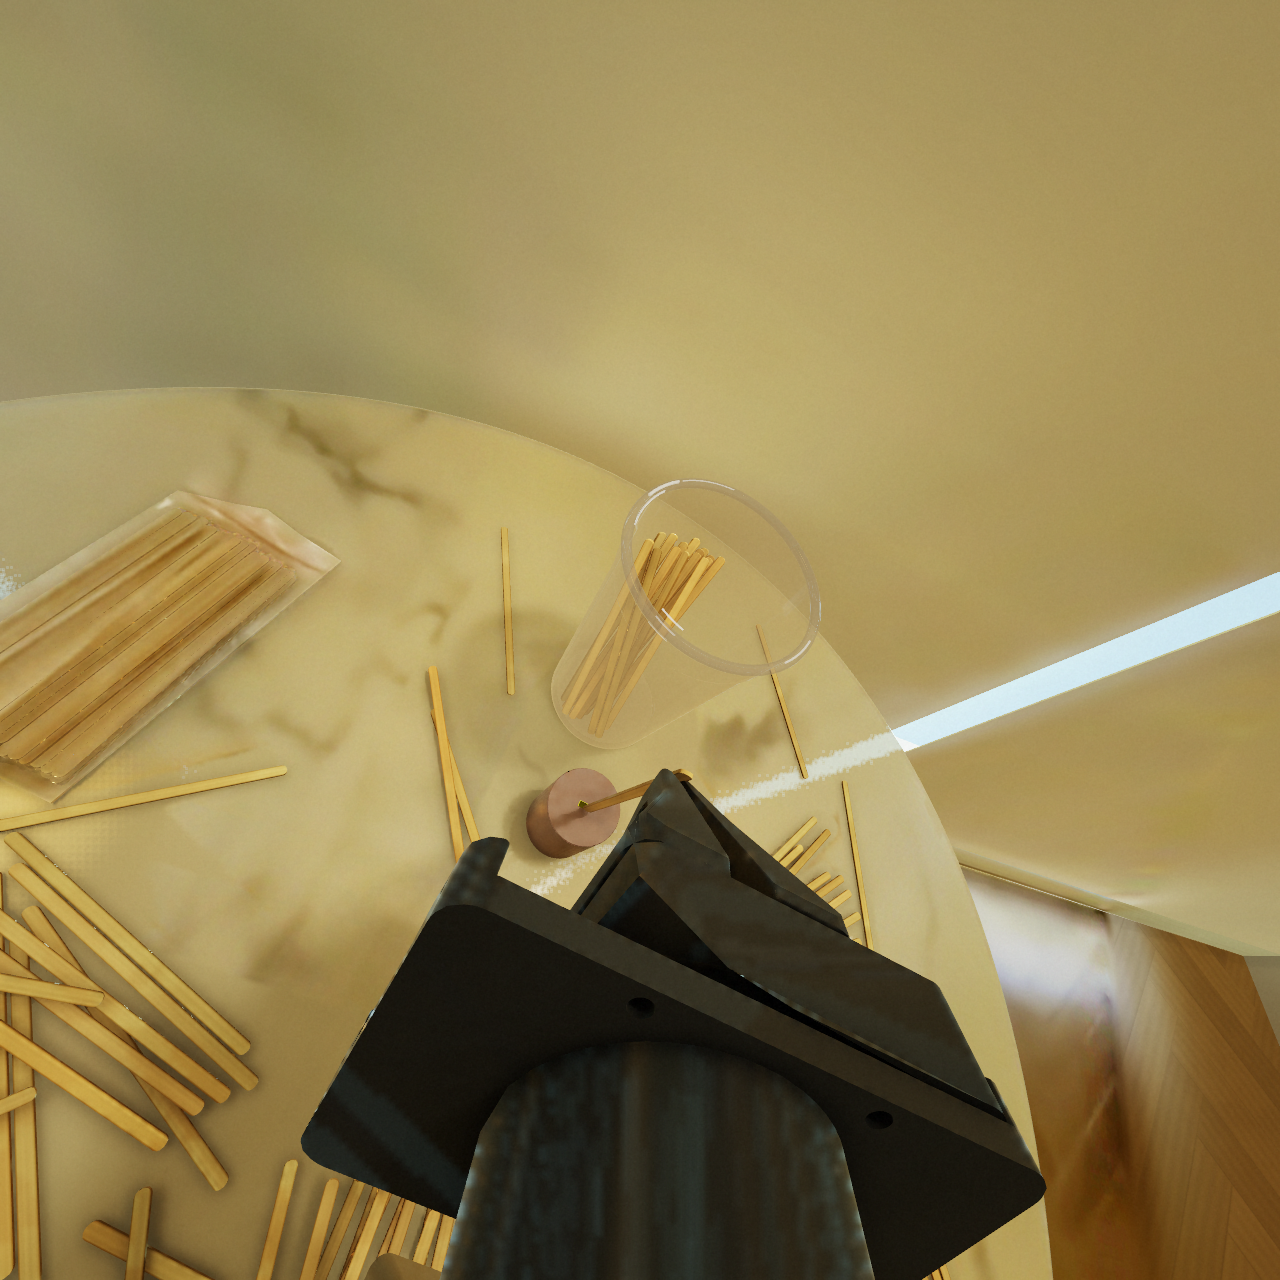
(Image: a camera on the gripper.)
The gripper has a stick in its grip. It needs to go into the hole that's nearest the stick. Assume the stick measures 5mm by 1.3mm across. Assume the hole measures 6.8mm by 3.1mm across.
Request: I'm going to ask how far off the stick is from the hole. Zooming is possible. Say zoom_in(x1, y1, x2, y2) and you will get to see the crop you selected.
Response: zoom_in(540, 750, 640, 850)
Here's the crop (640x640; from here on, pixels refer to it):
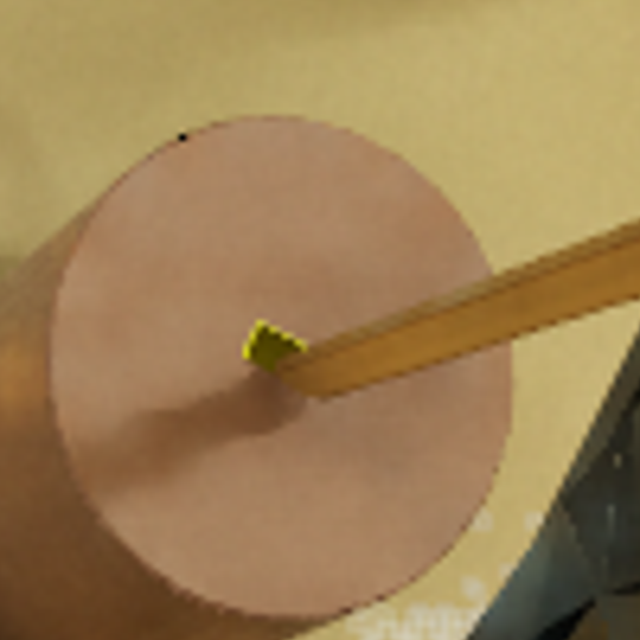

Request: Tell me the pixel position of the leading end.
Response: (296, 381)

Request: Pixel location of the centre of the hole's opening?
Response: (288, 359)

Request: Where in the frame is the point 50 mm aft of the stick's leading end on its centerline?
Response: (467, 320)

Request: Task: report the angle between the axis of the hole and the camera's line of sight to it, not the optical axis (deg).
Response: 22°

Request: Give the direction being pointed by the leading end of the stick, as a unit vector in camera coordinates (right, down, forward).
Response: [-0.32, 0.36, 0.87]

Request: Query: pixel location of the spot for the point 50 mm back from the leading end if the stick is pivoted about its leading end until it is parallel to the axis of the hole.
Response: (531, 237)

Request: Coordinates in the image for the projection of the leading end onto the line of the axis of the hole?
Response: (289, 358)

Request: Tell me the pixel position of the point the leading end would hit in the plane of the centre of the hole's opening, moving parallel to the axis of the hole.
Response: (295, 382)

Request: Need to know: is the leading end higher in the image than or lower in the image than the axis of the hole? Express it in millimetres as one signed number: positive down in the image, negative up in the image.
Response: 1.8

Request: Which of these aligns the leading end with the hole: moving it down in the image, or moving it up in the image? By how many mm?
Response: Up, 1.8 mm

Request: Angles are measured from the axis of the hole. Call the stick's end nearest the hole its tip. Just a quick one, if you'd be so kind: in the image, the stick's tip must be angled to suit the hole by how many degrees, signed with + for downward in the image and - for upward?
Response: +7°

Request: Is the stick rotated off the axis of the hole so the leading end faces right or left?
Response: Right

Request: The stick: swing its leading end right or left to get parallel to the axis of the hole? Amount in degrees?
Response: Left, 5°

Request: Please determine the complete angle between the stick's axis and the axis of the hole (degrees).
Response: 9°
